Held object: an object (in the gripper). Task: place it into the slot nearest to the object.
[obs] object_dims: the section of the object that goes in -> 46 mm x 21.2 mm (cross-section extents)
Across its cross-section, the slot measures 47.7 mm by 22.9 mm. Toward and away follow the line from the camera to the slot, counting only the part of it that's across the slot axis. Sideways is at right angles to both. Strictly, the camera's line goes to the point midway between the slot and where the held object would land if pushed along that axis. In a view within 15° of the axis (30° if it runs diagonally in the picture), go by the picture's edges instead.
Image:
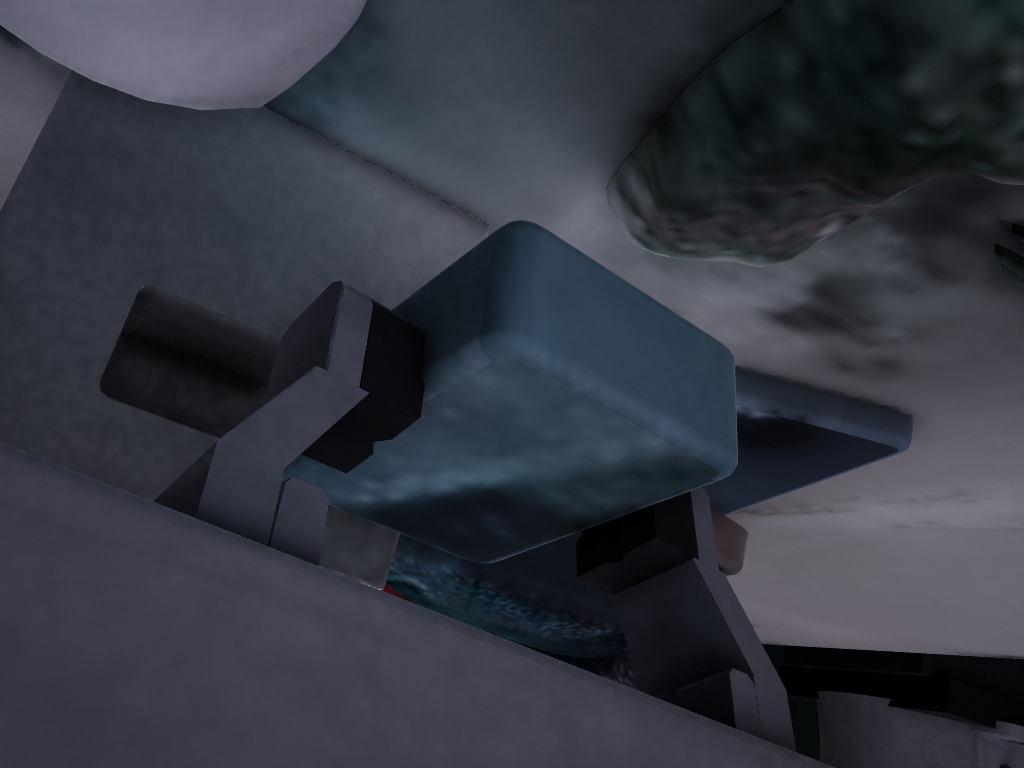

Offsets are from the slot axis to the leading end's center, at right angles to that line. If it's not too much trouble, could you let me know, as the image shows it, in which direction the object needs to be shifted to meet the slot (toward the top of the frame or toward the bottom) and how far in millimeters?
Toward the top of the frame, 27.8 mm
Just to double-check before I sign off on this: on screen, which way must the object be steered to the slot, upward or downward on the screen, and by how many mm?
Upward, 27.8 mm
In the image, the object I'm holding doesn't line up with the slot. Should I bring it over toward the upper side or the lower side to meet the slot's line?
upper
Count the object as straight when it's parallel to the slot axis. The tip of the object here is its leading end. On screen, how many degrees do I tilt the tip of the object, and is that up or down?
6°, up
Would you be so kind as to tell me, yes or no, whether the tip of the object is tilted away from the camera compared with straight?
No
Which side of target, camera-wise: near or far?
Far.
